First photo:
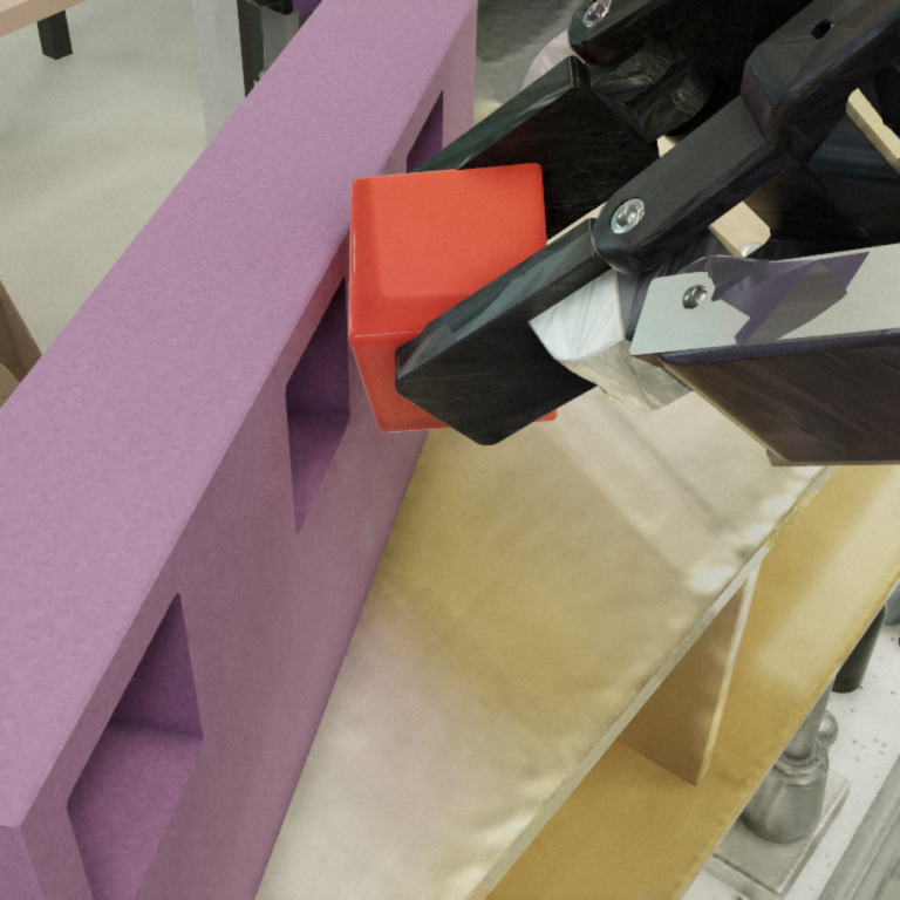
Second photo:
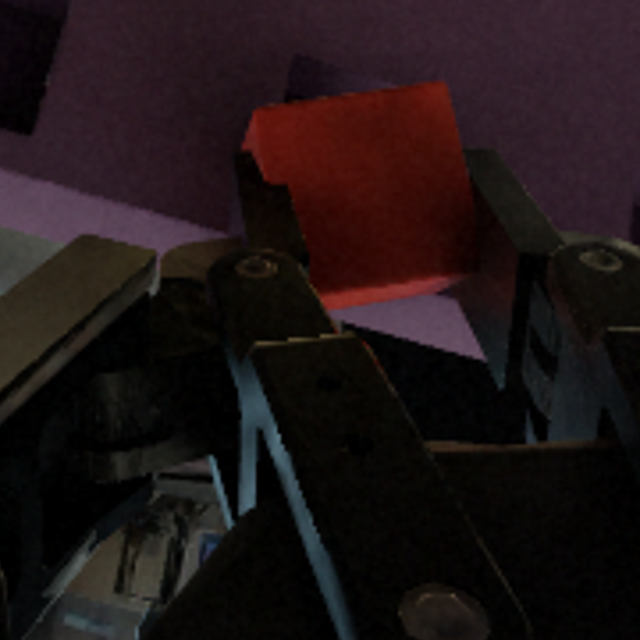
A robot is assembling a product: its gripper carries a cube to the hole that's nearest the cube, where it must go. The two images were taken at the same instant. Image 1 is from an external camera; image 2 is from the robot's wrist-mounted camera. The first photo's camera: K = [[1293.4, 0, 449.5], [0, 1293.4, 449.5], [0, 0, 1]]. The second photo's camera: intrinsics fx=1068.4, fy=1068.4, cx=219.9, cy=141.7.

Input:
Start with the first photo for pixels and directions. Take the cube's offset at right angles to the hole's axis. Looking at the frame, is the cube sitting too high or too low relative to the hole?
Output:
Too high

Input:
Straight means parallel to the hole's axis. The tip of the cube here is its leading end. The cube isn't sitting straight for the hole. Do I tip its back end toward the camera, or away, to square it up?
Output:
Toward

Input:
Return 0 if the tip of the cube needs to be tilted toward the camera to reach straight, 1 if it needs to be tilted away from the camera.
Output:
1

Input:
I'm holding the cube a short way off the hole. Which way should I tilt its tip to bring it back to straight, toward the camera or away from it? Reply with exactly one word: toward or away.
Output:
away

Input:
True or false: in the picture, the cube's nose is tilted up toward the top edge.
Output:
False

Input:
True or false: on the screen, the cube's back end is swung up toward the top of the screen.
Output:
True

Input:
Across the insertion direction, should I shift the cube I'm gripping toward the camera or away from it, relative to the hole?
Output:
I should shift it away from the camera.
